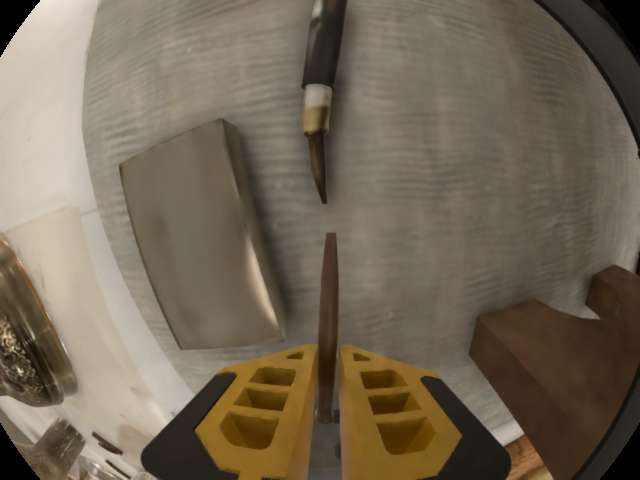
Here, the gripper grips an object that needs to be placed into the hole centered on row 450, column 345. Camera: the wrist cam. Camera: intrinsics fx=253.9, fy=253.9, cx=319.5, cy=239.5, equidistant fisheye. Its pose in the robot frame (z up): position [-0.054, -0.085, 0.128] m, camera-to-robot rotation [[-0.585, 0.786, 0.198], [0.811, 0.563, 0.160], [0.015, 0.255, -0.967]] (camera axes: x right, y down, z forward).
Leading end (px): (324, 418)
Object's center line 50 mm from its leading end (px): (327, 334)
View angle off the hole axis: 28°
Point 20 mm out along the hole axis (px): (346, 430)
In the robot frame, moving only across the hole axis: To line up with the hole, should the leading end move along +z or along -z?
+z
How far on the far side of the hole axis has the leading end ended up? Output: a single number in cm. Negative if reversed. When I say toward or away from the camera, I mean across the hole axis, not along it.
0.90
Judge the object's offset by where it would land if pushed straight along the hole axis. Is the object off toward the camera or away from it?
away
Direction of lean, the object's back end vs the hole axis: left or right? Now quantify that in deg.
Right, 4°
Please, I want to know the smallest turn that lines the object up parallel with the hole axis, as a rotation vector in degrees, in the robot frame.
[0, 0, 4]
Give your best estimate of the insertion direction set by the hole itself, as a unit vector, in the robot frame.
[0.78, 0.62, 0.00]
